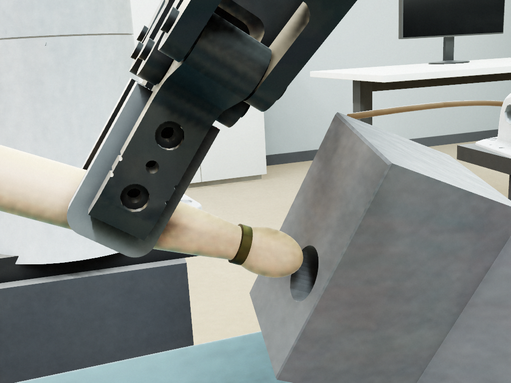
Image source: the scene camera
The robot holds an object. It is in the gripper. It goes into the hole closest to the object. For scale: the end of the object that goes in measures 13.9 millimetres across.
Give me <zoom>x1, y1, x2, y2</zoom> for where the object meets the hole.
<zoom>90, 113, 360, 383</zoom>
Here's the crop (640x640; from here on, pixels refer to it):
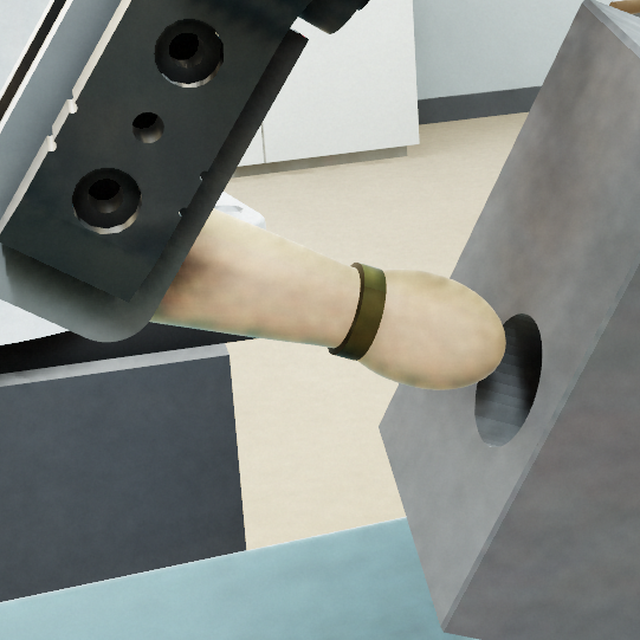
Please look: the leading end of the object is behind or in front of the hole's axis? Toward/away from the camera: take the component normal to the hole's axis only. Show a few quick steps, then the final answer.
Leading end at (500, 351), hole at (507, 380)
Gap along the axis ≈ 1.4 mm
Pushed straight in, it lands at (510, 354)
Its miss has a component of 3.6 px away from the viewer
Scale that way ≈ 3.6 px/mm
Offset = 3.6 / 3.6 = 1.0 mm
Answer: behind
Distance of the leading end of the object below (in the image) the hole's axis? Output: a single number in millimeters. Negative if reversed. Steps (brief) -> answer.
Leading end at (500, 351), hole at (507, 380)
Gap along the axis ≈ 1.4 mm
Pushed straight in, it lands at (510, 354)
Its miss has a component of 25.8 px toward the top of the picture
Scale that way ≈ 8.22 px/mm
Offset = 25.8 / 8.22 = 3.1 mm
Answer: -3.1
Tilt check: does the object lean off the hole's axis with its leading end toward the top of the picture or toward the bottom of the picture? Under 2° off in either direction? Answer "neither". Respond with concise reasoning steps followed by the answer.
Leading end at (500, 351)
30 mm back along its center line: (271, 287)
If it were straight, that would be at (272, 287)
The difference has a component of 0.2 px toward the top of the picture
At about 8.71 px/mm, that's 0.2 / 8.71 = 0.0 mm
Its back end leans asin(0.0 / 30) = 0° that way
Answer: neither
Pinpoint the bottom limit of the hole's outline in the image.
(489, 447)
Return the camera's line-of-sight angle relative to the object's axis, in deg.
65°
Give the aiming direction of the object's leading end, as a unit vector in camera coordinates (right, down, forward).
[0.90, 0.28, 0.32]
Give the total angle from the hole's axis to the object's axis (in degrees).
1°
